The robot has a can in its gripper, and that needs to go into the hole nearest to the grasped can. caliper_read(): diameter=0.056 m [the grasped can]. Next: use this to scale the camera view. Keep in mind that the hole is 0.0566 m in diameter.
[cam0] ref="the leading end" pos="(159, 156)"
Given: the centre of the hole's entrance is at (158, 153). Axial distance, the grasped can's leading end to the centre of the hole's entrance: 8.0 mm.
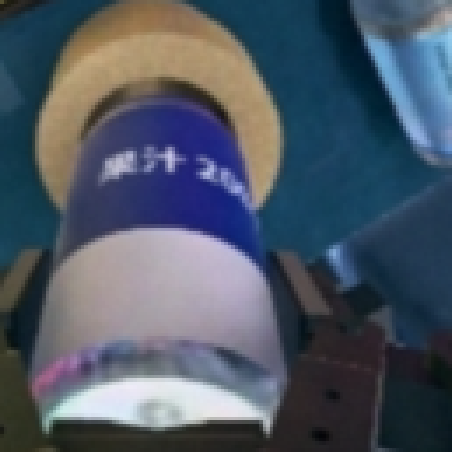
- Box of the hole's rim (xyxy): [79, 77, 238, 221]
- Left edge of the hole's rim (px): (79, 155)
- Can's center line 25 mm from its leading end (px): (159, 204)
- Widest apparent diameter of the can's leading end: 143 px
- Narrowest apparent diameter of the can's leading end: 116 px
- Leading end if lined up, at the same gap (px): (159, 163)
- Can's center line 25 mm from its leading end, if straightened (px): (160, 192)
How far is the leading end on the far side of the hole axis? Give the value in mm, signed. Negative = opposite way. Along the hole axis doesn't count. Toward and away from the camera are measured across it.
-2.6
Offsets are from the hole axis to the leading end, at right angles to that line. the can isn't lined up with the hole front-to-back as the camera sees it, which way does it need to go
back, away from the camera
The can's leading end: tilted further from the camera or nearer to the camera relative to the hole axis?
Nearer
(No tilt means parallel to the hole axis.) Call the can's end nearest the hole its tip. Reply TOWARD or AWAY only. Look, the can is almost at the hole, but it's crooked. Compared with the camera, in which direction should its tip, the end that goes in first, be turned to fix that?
AWAY
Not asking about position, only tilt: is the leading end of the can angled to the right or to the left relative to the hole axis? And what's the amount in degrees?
1° right
